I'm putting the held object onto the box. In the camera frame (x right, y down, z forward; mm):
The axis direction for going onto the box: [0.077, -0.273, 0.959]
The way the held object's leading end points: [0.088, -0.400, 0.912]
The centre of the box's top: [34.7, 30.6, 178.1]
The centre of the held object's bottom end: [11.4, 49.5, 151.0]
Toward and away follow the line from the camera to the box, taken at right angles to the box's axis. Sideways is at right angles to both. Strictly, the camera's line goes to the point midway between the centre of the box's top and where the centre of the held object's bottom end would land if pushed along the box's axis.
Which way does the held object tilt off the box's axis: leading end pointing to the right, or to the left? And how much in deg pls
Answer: Right, 2 degrees

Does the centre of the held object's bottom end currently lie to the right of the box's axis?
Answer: No

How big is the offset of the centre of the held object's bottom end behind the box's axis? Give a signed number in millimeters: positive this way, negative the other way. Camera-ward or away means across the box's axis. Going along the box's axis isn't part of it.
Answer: 8

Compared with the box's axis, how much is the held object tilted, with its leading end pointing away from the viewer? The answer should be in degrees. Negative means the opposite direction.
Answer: -8
